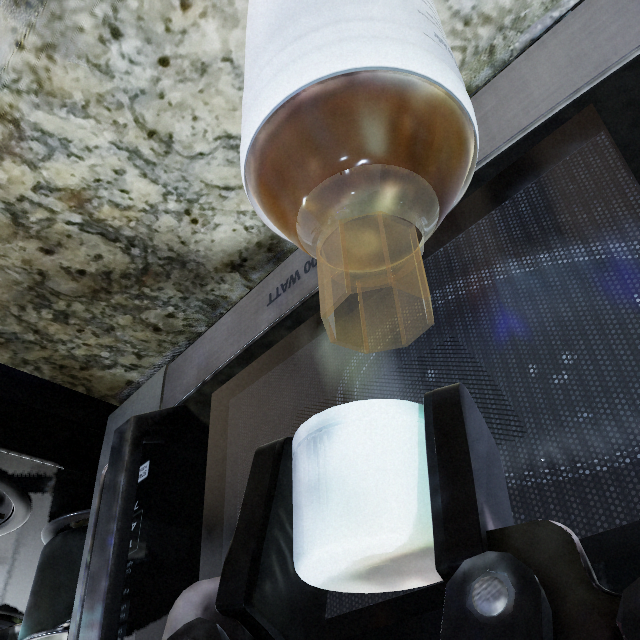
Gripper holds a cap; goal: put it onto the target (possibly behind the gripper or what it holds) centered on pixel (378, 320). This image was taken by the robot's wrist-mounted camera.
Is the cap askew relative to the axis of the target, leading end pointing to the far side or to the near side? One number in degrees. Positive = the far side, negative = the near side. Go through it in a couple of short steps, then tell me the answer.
Leading end at (370, 439)
20 mm back along its center line: (383, 543)
If it were straight, that would be at (383, 543)
The difference has a component of 0.4 px to the near side
At about 1.87 px/mm, that's 0.4 / 1.87 = 0.2 mm
Its rear end leans asin(0.2 / 20) = 1° that way, so its leading end points to the far side
So: 1

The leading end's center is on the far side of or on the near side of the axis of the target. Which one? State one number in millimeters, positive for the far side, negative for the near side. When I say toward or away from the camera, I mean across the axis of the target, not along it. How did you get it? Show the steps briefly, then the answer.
Leading end at (370, 439), target at (378, 320)
Gap along the axis ≈ 26.6 mm
Pushed straight on, it lands at (357, 330)
Its miss has a component of 7.6 px to the far side
Scale that way ≈ 2.76 px/mm
Offset = 7.6 / 2.76 = 2.8 mm
So: 2.8

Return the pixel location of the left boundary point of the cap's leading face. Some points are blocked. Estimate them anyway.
(293, 448)

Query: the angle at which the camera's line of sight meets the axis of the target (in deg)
52°

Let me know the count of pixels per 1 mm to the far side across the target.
2.8

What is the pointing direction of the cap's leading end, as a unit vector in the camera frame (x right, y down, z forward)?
[-0.06, -0.78, 0.63]

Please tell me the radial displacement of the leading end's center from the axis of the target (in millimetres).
5.5 mm
